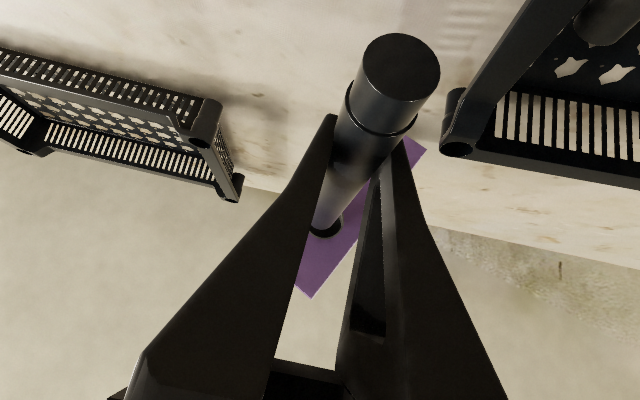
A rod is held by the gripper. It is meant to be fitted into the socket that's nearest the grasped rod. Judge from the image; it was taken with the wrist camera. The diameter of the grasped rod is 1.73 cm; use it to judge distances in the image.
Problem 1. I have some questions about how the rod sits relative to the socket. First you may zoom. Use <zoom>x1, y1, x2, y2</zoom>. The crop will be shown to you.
<zoom>270, 160, 370, 260</zoom>
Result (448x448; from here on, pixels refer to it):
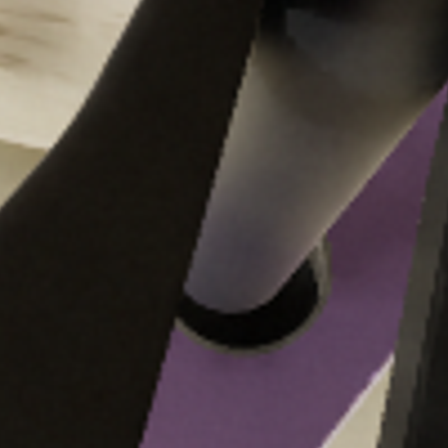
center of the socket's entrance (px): (243, 267)
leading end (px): (230, 250)
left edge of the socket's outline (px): (160, 267)
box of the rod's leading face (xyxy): [167, 189, 292, 312]

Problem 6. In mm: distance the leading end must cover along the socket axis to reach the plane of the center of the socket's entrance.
Can't tell exactly when looking along the axis: probably 3 to 23 mm. A side view would settle it.
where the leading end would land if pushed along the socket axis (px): (230, 261)
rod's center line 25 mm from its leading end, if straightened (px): (229, 195)

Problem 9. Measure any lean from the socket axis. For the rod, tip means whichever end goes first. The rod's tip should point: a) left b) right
b

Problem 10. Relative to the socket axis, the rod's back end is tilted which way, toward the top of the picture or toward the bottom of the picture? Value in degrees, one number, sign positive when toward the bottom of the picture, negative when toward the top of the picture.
3

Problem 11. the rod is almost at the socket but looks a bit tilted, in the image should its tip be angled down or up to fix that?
its tip should be angled down.
